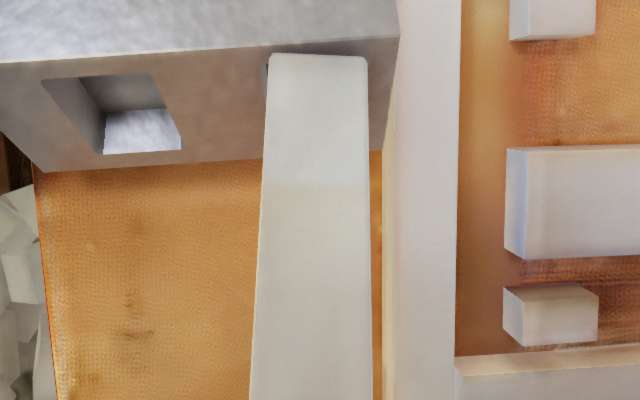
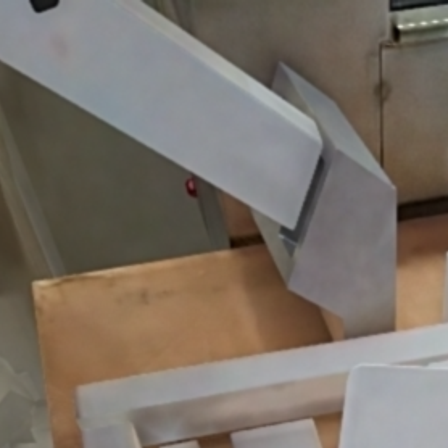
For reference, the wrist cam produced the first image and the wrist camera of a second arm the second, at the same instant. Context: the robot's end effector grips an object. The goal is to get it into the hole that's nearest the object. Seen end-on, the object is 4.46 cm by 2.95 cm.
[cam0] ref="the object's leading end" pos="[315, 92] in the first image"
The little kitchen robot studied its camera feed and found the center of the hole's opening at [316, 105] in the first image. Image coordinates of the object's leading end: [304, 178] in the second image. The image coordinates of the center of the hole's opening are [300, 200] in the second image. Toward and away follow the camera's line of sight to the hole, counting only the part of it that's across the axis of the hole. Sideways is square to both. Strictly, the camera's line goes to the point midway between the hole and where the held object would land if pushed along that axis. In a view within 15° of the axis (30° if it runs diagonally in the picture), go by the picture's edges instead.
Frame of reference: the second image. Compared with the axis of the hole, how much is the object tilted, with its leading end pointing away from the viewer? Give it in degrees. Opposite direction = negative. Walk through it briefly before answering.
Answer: If it were straight, the object would be seen about 70° from end-on
It's seen about 75° from end-on
Its rear end leans 75 - 70 = 5° away from the viewer, so its leading end points toward the viewer
=> -5
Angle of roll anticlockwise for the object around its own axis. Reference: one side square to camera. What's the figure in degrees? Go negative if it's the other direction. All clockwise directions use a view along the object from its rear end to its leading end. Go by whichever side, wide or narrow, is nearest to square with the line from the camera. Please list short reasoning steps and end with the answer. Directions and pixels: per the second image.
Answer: Across its leading end, its midline runs from [290, 220] to [320, 133]
Square to the camera, that would run from [292, 223] to [318, 130]
So it's rolled about 15° clockwise
=> -15
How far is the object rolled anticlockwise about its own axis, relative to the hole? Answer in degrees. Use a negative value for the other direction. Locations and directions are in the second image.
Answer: -5
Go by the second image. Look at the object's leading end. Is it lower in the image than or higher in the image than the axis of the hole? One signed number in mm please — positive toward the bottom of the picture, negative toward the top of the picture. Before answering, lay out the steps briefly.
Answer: Leading end at [304, 178], hole at [300, 200]
Gap along the axis ≈ 1.7 mm
Pushed straight in, it lands at [307, 180]
Its miss has a component of 21.9 px toward the top of the picture
Scale that way ≈ 2.14 px/mm
Offset = 21.9 / 2.14 = 10.2 mm
=> -10.2
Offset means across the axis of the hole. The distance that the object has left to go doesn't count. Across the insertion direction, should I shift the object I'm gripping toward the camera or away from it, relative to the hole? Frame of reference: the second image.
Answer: I should shift it away from the camera.
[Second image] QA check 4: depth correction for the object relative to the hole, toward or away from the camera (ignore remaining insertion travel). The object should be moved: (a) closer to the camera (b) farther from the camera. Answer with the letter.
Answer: b
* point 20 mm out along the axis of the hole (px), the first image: [320, 155]
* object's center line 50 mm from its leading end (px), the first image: [312, 235]
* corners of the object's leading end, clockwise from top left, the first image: [269, 49], [367, 54], [352, 127], [272, 123]
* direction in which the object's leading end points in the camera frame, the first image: [0.02, -0.93, 0.38]
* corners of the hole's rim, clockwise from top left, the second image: [310, 138], [325, 163], [291, 260], [278, 234]
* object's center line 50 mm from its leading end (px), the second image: [222, 126]
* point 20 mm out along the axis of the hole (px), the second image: [270, 182]
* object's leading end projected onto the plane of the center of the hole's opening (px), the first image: [315, 88]
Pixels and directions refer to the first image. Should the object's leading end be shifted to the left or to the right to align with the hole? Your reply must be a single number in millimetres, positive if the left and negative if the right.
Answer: -0.1
